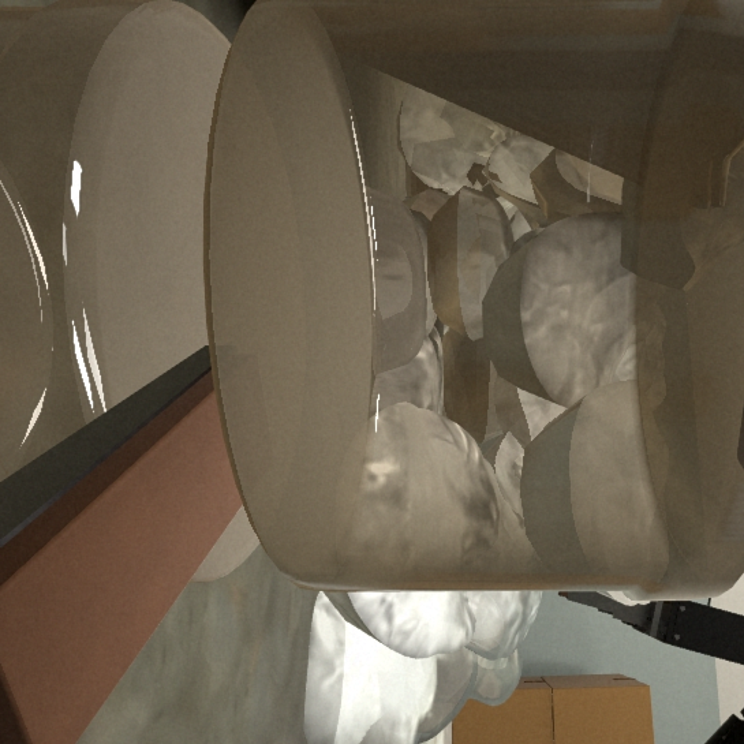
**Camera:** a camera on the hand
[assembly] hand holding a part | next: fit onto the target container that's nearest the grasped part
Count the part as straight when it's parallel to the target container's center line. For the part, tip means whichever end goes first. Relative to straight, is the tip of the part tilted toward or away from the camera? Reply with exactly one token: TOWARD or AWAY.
AWAY
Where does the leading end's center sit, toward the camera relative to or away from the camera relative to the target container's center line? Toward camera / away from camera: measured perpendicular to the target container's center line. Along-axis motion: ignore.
toward
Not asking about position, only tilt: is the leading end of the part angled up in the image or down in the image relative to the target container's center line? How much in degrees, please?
0°
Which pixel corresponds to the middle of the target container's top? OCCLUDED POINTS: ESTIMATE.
(237, 306)
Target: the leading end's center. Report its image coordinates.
(320, 305)
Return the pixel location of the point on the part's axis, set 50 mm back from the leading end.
(622, 304)
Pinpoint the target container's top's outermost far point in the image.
(307, 306)
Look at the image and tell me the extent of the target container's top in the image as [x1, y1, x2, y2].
[75, 2, 307, 574]
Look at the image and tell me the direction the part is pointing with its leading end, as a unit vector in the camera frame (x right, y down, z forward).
[-1.00, 0.01, -0.03]
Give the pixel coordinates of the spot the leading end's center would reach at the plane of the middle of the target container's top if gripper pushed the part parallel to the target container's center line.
(215, 306)
